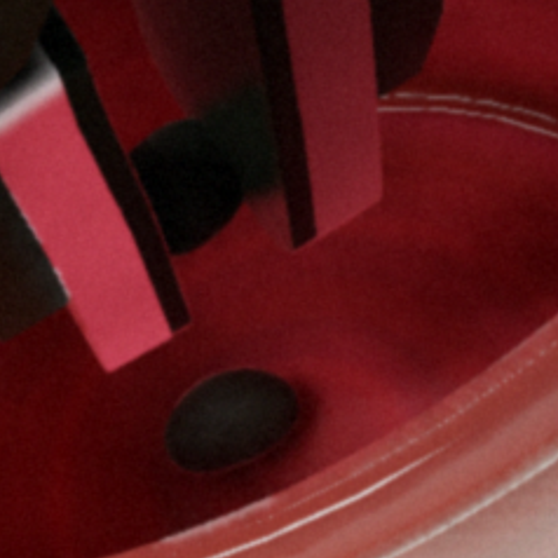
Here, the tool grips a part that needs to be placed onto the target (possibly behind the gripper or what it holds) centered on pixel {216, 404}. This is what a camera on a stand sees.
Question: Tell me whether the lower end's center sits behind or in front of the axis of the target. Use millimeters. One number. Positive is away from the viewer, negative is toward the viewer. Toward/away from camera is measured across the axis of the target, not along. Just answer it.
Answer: -3
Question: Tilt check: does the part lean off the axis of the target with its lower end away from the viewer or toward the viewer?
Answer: Away
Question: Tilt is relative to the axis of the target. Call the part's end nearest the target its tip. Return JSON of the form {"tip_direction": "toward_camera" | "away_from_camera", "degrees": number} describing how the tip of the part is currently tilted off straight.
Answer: {"tip_direction": "away_from_camera", "degrees": 5}
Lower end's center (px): (180, 201)
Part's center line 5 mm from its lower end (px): (165, 168)
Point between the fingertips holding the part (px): (184, 209)
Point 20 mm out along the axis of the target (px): (154, 302)
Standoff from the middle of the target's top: 34 mm
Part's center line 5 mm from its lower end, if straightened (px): (161, 165)
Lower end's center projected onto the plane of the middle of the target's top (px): (284, 397)
